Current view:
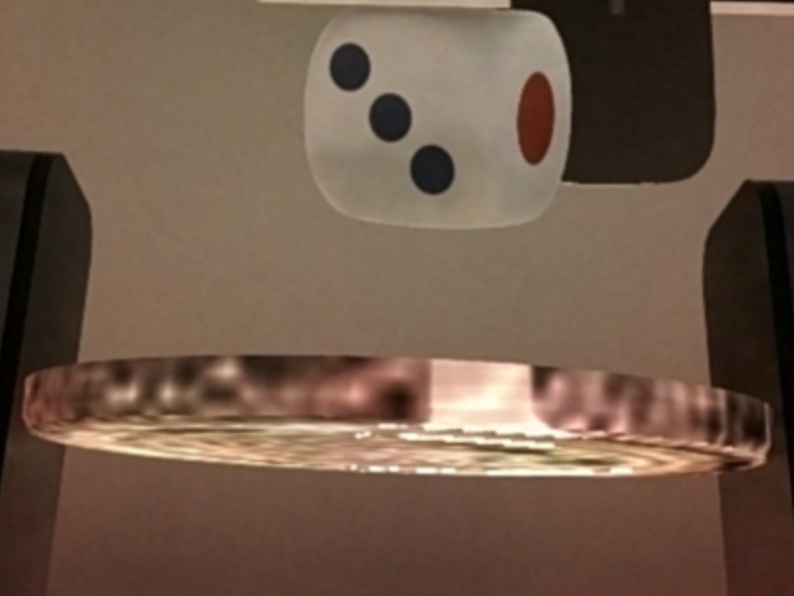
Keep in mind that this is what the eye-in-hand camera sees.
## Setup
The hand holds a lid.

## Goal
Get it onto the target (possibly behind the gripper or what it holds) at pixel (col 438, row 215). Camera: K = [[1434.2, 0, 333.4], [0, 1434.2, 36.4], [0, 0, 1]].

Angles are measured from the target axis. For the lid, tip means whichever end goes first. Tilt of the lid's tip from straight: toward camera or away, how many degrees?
Away, 21°
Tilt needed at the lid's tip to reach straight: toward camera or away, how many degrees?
Toward, 21°
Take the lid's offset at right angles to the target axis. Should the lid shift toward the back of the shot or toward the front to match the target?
Toward the back
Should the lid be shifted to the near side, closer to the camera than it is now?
No
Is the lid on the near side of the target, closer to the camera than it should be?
Yes
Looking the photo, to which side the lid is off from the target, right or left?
Left
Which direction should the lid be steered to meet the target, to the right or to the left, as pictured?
It should be steered to the right.
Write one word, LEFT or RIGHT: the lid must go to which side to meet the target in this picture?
RIGHT
